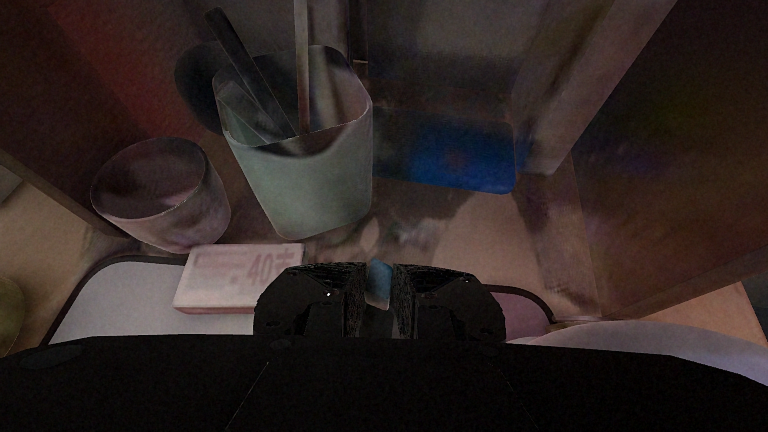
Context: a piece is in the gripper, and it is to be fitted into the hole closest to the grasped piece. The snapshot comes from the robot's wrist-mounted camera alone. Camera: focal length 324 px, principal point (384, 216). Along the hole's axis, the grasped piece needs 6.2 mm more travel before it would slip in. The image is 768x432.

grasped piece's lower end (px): (379, 290)
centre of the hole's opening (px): (377, 321)
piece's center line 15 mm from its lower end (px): (379, 277)
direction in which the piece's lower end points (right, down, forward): [-0.03, 0.59, 0.81]
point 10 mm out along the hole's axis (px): (378, 316)
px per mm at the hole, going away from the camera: 2.0
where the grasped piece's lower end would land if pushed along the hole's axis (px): (379, 294)
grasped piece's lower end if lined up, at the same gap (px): (377, 318)

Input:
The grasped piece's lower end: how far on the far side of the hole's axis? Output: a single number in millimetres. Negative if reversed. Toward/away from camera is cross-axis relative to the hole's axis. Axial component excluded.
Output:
14
